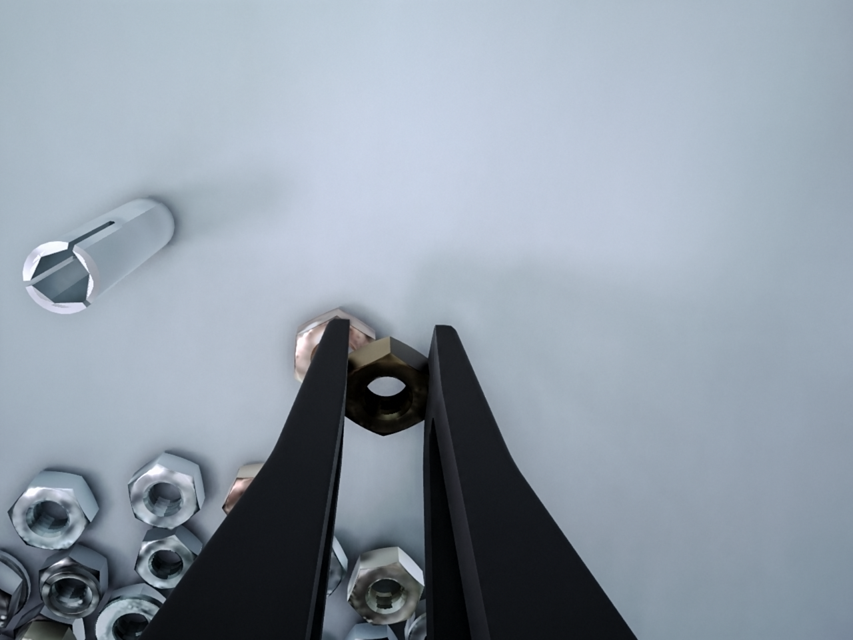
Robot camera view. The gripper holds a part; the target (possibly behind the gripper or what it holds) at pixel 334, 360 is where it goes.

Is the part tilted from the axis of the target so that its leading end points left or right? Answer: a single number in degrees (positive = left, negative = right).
-1

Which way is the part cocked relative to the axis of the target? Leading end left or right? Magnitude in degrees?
Right, 1 degree

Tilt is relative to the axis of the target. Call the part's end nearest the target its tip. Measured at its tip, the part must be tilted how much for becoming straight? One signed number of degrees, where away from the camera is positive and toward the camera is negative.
+12°

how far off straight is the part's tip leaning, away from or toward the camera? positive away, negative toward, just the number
-12°

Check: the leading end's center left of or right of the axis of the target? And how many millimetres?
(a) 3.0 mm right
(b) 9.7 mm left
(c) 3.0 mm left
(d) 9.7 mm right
d

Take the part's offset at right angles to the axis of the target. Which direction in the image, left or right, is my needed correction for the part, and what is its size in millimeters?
Left, 9.7 mm

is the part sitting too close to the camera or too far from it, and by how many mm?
too close to the camera, 3.3 mm

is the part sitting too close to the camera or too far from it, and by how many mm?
too close to the camera, 3.3 mm

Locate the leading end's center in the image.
[386, 375]

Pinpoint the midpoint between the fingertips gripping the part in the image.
[390, 342]

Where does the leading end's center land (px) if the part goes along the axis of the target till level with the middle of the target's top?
[383, 344]

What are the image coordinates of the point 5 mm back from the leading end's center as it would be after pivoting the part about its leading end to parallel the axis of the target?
[387, 385]

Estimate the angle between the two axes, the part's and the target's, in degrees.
12 degrees
